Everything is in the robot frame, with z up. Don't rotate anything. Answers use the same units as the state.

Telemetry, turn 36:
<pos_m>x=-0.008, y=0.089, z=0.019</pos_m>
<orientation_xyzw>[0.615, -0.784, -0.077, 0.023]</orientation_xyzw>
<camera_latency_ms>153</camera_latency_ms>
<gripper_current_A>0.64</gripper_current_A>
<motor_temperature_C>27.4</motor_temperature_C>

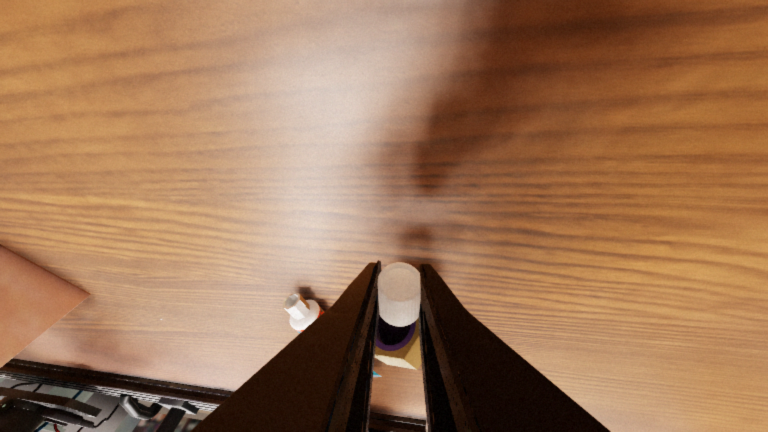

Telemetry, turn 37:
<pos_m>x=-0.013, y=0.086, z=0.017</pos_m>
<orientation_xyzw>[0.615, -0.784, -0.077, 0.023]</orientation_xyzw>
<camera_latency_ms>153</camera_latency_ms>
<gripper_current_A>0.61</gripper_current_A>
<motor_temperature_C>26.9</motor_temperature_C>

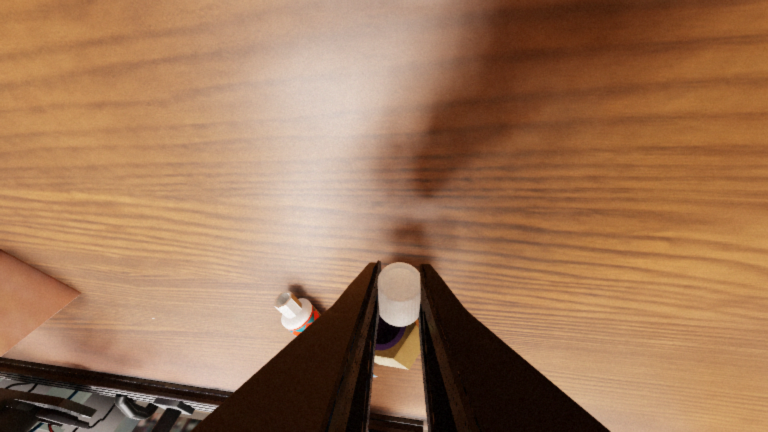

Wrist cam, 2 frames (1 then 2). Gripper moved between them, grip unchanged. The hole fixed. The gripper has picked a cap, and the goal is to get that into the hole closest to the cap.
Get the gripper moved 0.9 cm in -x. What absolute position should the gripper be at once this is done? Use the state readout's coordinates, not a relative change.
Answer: x=-0.022, y=0.086, z=0.017
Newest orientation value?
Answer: [0.615, -0.784, -0.077, 0.023]
